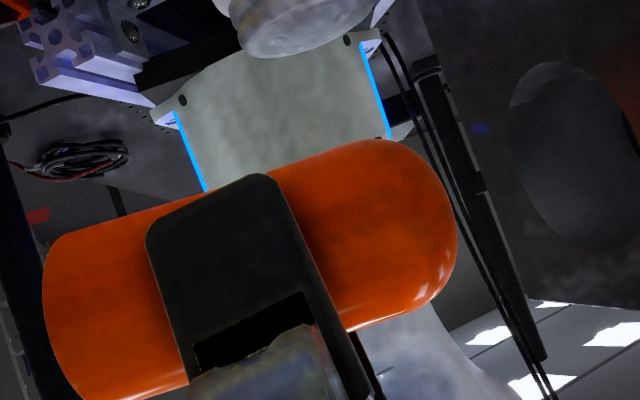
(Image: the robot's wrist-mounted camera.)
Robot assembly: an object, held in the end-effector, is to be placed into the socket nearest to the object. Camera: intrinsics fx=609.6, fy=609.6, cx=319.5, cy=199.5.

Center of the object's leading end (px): (448, 201)
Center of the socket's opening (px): (567, 159)
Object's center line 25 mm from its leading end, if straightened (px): (317, 250)
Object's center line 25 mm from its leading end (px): (315, 247)
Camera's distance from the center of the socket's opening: 11.7 cm
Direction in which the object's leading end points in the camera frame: [0.94, -0.33, -0.07]
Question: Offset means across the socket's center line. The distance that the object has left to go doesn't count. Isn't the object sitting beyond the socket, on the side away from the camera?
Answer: Yes
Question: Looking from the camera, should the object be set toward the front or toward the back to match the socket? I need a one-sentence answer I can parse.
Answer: It should be set toward the front.
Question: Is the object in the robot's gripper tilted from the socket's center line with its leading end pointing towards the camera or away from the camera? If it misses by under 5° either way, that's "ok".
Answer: Towards
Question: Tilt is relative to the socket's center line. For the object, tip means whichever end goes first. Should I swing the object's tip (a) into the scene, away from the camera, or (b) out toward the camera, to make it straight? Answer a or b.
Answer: a
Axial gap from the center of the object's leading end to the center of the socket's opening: 23 mm
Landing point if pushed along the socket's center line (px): (558, 161)
